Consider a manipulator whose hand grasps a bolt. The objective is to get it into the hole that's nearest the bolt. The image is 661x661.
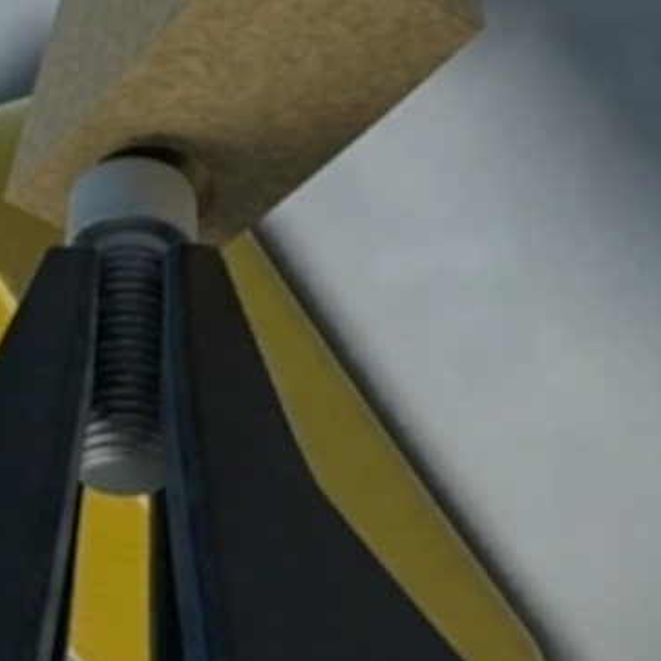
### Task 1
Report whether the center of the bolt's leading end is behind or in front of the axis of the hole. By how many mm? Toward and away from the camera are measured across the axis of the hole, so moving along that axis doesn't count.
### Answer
In front, 2.8 mm
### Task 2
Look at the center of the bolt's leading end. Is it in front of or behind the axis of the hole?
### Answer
In front
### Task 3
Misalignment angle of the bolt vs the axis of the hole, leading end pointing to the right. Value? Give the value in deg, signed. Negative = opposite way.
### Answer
-5
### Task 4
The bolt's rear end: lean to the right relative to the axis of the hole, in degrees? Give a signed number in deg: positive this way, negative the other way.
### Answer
5
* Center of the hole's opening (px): (153, 188)
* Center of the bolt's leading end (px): (132, 196)
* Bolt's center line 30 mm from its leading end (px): (124, 451)
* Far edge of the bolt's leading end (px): (127, 233)
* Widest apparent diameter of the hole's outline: 129 px
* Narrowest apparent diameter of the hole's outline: 82 px
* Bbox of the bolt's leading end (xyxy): [70, 154, 195, 234]
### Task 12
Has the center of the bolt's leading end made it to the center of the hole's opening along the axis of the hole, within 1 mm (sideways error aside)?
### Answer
No
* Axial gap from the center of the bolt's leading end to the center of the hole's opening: 3.8 mm
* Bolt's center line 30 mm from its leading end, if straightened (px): (91, 449)
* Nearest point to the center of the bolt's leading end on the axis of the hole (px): (149, 215)
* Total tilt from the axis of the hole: 5°
